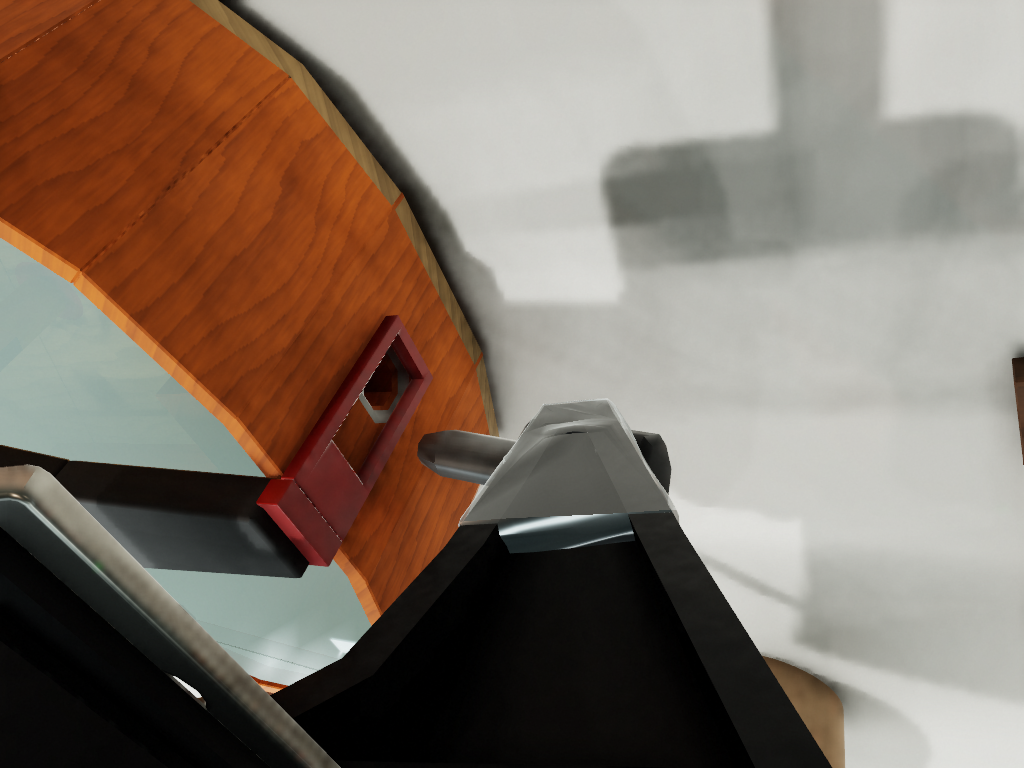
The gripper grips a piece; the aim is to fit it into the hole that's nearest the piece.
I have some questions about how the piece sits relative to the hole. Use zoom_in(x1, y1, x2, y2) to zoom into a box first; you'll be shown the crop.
zoom_in(220, 260, 620, 660)
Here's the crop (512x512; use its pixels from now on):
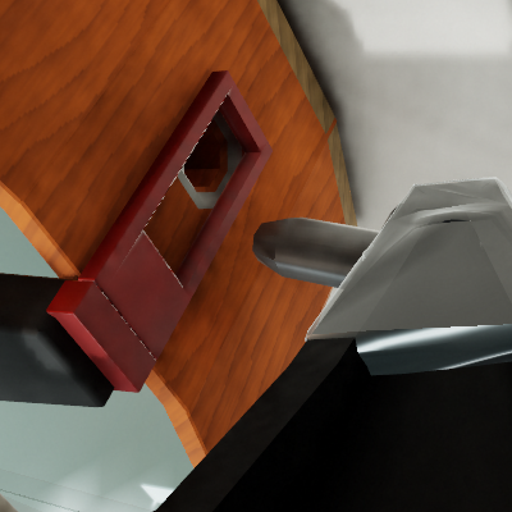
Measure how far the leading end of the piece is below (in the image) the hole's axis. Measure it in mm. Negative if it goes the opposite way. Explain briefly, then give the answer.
Leading end at [262, 241], hole at [206, 189]
Gap along the axis ≈ 4.8 mm
Pushed straight in, it lands at [234, 241]
Its miss has a component of 51.9 px toward the bottom of the picture
Scale that way ≈ 7.23 px/mm
Offset = 51.9 / 7.23 = 7.2 mm
Answer: +7.2
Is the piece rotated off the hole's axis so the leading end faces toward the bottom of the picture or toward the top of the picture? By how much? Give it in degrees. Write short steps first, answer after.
Leading end at [262, 241]
10 mm back along its center line: [323, 252]
If it were straight, that would be at [324, 241]
The difference has a component of 11.3 px toward the bottom of the picture
At about 7.46 px/mm, that's 11.3 / 7.46 = 1.5 mm
Its tail end leans asin(1.5 / 10) = 9° that way, so its leading end points toward the top of the picture
Answer: 9° up
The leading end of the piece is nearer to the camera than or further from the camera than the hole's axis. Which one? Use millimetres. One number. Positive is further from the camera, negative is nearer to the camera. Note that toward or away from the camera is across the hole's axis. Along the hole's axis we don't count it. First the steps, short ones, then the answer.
Leading end at [262, 241], hole at [206, 189]
Gap along the axis ≈ 4.8 mm
Pushed straight in, it lands at [234, 241]
Its miss has a component of 28.1 px further from the camera
Scale that way ≈ 4.35 px/mm
Offset = 28.1 / 4.35 = 6.5 mm
Answer: +6.5
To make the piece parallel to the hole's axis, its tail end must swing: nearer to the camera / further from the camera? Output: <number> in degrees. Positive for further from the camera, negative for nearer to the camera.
+1
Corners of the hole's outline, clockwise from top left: [226, 101], [257, 153], [184, 283], [146, 231]
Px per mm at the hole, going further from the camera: 4.5
